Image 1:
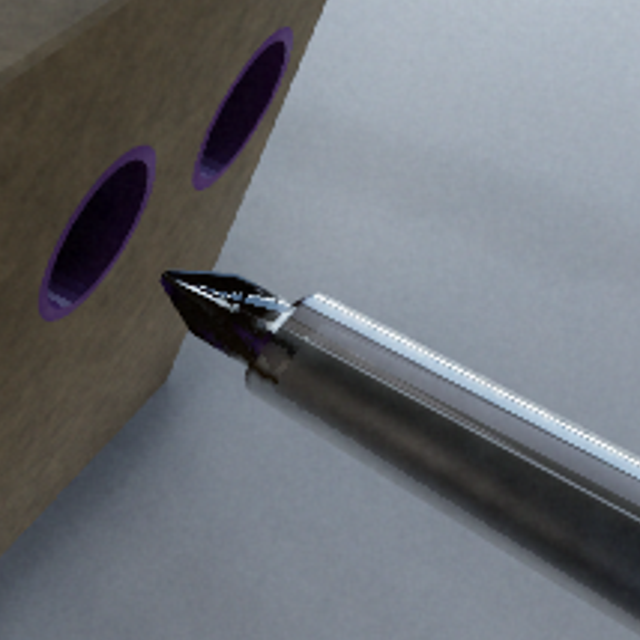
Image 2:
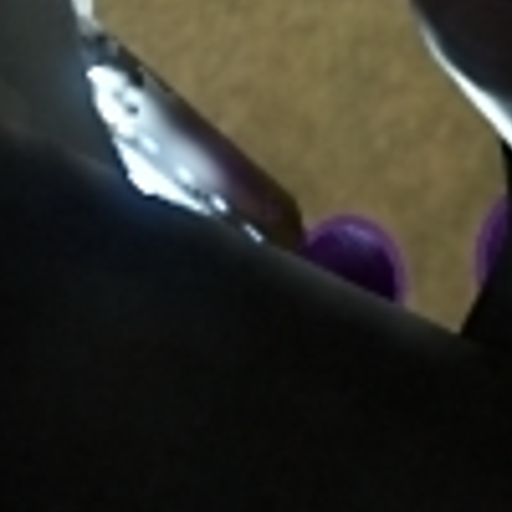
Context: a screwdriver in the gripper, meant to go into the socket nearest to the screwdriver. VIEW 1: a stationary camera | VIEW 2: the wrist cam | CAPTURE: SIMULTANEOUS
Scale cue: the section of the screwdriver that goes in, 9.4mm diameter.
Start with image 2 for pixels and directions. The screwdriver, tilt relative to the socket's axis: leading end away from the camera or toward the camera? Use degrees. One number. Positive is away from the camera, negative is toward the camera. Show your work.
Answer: Leading end at [307, 265]
30 mm back along its center line: [191, 166]
If it were straight, that would be at [159, 146]
The difference has a component of 35.5 px toward the camera
At about 7.42 px/mm, that's 35.5 / 7.42 = 4.8 mm
Its back end leans asin(4.8 / 30) = 9° that way, so its leading end points away from the camera
Answer: 9
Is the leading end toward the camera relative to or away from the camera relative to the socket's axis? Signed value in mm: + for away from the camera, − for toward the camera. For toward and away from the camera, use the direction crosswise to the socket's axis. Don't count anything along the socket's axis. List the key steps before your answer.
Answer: Image 2: leading end at [307, 265], socket at [340, 296]
Image 1: leading end at [163, 275], socket at [98, 237]
Let g be the gap along the axis, d the offset away from image 2's camera, and s the offset downward in image 2
s ≈ -0.4 mm
In image 2 it looks 4.6 mm out along the axis: 0.6 g + 0.8 d = 4.6
In image 1 it looks 6.4 mm out along the axis: 0.95 g + 0.31 d - 0.02 s = 6.4
Solving: g = 6.4 mm, d = 0.9 mm
Answer: 0.9
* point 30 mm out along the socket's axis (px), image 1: [451, 424]
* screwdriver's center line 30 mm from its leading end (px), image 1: [542, 490]
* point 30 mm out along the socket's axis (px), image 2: [196, 180]
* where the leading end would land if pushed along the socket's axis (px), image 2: [337, 289]
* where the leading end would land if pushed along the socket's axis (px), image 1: [99, 241]
